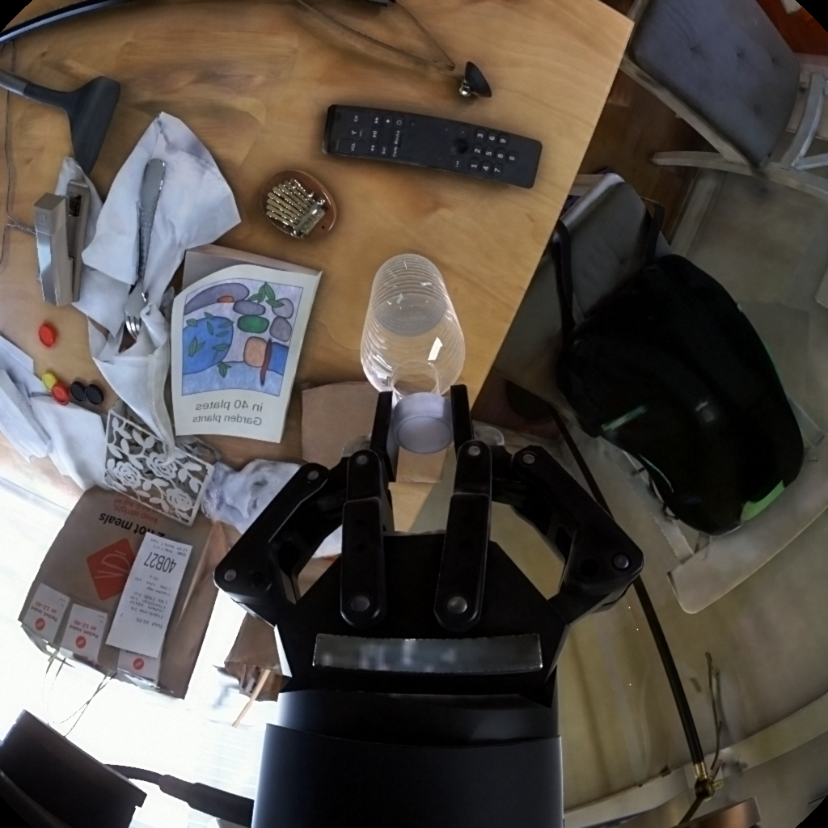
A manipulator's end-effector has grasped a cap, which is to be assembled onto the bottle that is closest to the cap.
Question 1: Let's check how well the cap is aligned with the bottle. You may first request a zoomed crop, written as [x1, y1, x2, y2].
[350, 310, 500, 460]
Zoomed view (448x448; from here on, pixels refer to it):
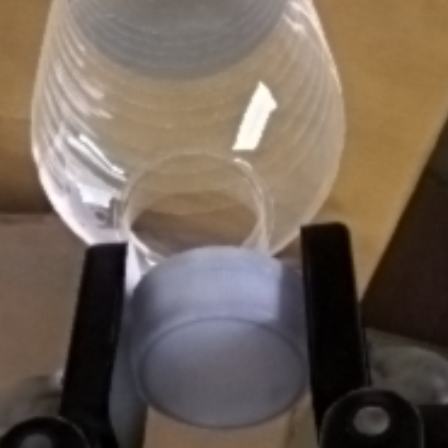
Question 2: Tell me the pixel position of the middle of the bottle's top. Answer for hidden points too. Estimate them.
(194, 222)
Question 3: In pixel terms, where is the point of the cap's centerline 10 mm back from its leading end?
(221, 365)
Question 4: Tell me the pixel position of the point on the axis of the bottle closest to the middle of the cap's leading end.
(201, 322)
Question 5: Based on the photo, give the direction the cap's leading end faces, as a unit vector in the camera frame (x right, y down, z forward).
[0.03, -0.70, 0.71]
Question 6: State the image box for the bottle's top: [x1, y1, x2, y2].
[113, 151, 274, 288]
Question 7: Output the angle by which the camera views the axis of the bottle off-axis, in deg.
31
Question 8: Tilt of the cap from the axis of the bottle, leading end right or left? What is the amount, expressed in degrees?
4° right
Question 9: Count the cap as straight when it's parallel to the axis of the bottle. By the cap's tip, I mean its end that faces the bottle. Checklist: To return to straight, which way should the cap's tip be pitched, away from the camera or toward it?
The tip should be pitched 9° away from the camera.
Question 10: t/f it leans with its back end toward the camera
false
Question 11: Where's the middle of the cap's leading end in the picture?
(222, 316)
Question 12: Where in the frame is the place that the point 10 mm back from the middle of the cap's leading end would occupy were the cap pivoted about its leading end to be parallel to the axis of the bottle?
(226, 356)
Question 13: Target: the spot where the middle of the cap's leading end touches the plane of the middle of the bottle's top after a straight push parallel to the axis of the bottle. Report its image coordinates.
(212, 216)
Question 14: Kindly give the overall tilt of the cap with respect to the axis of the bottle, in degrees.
10
